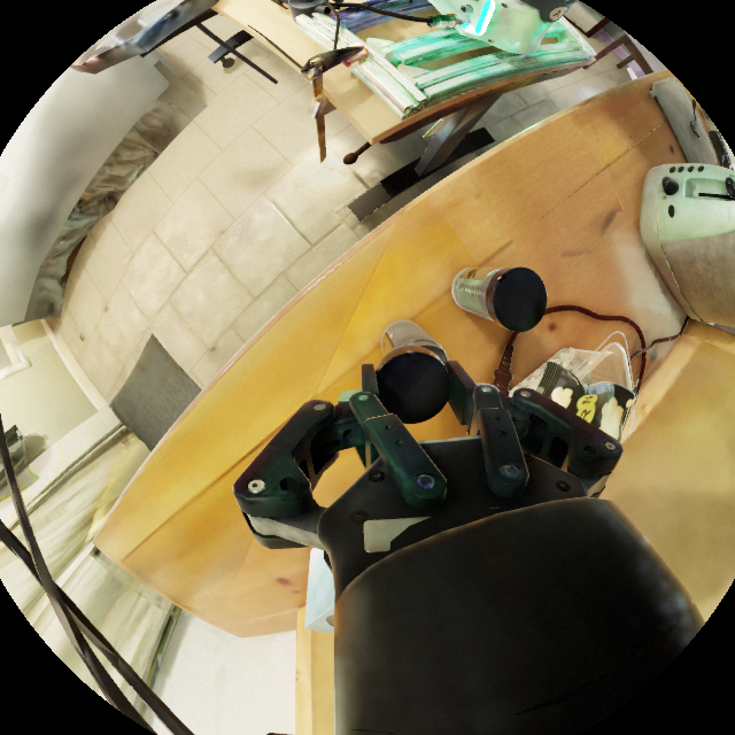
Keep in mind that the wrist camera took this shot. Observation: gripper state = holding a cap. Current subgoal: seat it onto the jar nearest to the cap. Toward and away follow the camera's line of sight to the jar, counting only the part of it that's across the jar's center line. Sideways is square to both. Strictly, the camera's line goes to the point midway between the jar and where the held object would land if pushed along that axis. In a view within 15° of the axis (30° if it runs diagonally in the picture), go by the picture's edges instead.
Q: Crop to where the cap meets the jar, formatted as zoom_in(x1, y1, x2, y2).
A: zoom_in(300, 300, 450, 450)
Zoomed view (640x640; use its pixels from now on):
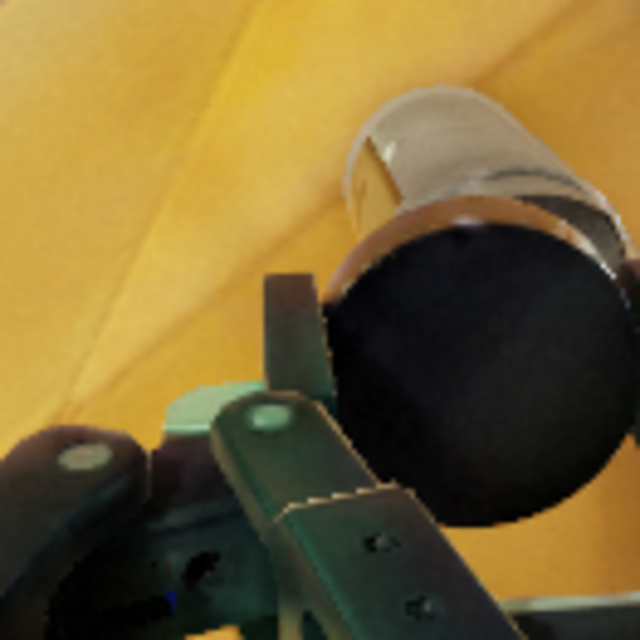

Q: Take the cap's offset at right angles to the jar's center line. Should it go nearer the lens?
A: No

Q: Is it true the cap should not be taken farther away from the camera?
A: No
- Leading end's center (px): (470, 347)
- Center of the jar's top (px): (521, 300)
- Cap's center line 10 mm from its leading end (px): (479, 377)
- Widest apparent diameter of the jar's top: 232 px
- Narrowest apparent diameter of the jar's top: 211 px
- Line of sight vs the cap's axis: 24°
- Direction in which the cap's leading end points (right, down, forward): [0.01, -0.35, 0.94]
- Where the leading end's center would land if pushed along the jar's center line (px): (444, 296)
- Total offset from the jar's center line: 13 mm
